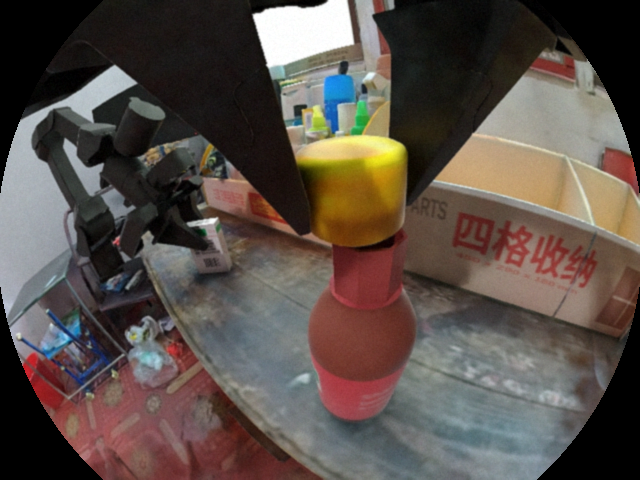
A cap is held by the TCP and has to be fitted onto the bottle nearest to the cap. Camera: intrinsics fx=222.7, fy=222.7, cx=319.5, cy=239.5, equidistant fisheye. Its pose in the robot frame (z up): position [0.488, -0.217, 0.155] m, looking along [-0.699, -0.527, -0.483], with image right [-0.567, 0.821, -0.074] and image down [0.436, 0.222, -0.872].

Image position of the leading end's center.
(355, 219)
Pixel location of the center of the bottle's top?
(368, 231)
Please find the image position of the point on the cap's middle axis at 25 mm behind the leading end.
(350, 149)
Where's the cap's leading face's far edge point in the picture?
(356, 197)
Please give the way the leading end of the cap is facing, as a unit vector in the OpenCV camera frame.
[0.14, 0.79, 0.60]
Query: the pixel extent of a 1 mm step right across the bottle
2.8
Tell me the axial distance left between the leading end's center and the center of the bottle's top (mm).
4.9 mm
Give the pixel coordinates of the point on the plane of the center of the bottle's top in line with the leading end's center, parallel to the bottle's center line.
(355, 231)
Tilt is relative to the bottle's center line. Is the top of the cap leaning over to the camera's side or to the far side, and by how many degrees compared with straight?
To the camera's side, 9 degrees.
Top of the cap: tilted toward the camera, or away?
Toward
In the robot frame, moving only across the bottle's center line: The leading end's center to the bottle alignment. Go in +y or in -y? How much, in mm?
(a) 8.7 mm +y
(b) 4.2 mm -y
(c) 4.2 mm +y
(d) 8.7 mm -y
c
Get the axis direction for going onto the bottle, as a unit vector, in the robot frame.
[0.00, 0.00, -1.00]
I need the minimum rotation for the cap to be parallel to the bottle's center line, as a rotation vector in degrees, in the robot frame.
[2, -9, 0]
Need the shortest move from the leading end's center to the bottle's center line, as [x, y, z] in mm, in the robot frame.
[-2.1, 4.2, 0.0]
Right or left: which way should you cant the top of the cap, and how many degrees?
Right, 2 degrees
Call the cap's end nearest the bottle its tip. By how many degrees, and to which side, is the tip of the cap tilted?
2° to the right
